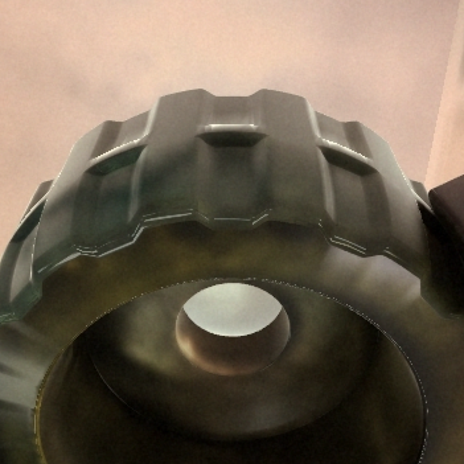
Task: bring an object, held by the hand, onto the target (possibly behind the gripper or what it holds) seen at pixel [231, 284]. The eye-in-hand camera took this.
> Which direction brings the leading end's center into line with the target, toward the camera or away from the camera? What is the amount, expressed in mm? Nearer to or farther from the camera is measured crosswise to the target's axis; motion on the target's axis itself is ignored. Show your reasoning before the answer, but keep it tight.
Leading end at [232, 290], target at [231, 284]
Gap along the axis ≈ 1.9 mm
Pushed straight on, it lands at [233, 282]
Its miss has a component of 2.2 px toward the camera
Scale that way ≈ 5.74 px/mm
Offset = 2.2 / 5.74 = 0.4 mm
Answer: Away, 0.4 mm

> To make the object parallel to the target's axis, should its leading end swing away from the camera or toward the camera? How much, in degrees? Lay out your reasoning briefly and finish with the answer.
Leading end at [232, 290]
20 mm back along its center line: [232, 382]
If it were straight, that would be at [223, 383]
The difference has a component of 1.4 px toward the camera
At about 6.44 px/mm, that's 1.4 / 6.44 = 0.2 mm
Its back end leans asin(0.2 / 20) = 1° that way, so its leading end points away from the camera
Answer: Toward, 1 degree

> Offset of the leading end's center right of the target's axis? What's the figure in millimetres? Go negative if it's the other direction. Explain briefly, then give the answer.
Leading end at [232, 290], target at [231, 284]
Gap along the axis ≈ 1.9 mm
Pushed straight on, it lands at [233, 282]
Its miss has a component of 2.1 px right
Scale that way ≈ 6.87 px/mm
Offset = 2.1 / 6.87 = 0.3 mm
Answer: +0.3

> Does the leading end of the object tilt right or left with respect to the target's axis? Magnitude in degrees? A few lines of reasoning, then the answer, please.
Leading end at [232, 290]
20 mm back along its center line: [232, 382]
If it were straight, that would be at [223, 383]
The difference has a component of 8.6 px right
At about 8.38 px/mm, that's 8.6 / 8.38 = 1.0 mm
Its back end leans asin(1.0 / 20) = 3° that way, so its leading end points left
Answer: Left, 3 degrees

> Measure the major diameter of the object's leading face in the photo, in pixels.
428 px

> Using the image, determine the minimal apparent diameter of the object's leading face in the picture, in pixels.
359 px

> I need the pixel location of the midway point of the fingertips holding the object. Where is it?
[234, 350]

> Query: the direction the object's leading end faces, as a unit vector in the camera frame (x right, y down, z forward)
[-0.02, -0.49, 0.87]
